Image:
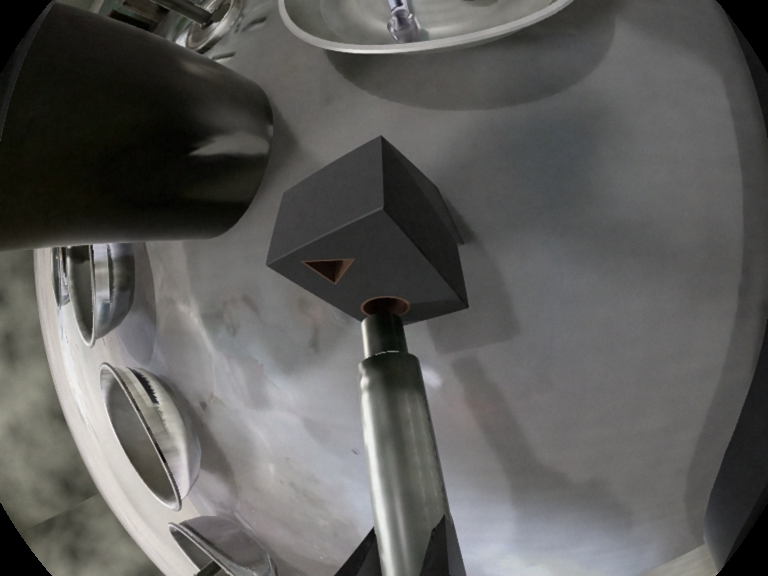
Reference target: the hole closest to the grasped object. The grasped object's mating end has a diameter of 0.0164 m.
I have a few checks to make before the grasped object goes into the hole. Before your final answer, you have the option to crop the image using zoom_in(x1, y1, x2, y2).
zoom_in(250, 270, 470, 490)
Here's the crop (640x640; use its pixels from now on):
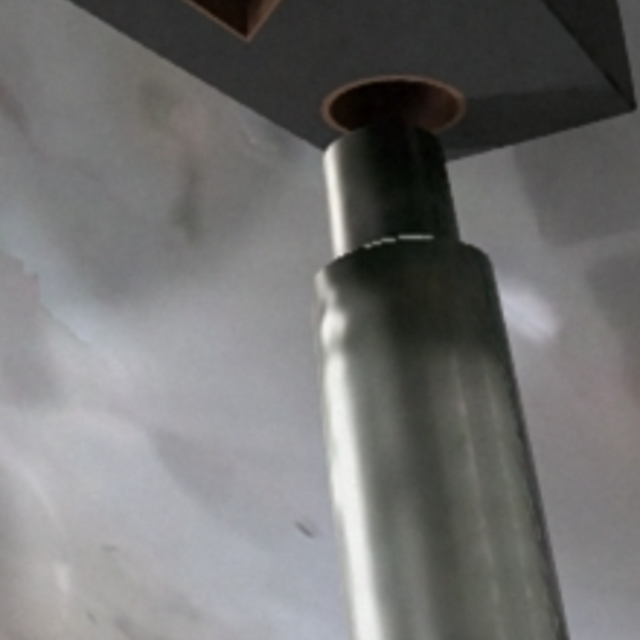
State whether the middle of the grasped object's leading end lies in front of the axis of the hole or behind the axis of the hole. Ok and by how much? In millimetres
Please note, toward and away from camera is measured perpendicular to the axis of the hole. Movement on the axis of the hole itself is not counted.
behind, 5.4 mm
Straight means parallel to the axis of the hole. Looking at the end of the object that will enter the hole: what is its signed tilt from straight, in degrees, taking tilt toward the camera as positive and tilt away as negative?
-11°
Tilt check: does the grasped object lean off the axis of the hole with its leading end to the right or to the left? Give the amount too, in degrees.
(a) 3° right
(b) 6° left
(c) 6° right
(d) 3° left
b
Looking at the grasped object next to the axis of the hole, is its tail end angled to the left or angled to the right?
right
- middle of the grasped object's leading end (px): (383, 159)
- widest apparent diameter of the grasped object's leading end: 121 px
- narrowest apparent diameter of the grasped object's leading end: 68 px
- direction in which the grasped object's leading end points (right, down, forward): [-0.13, -0.74, 0.66]
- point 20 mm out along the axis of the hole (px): (398, 254)
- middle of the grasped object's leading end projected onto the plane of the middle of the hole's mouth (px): (382, 128)
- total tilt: 13°
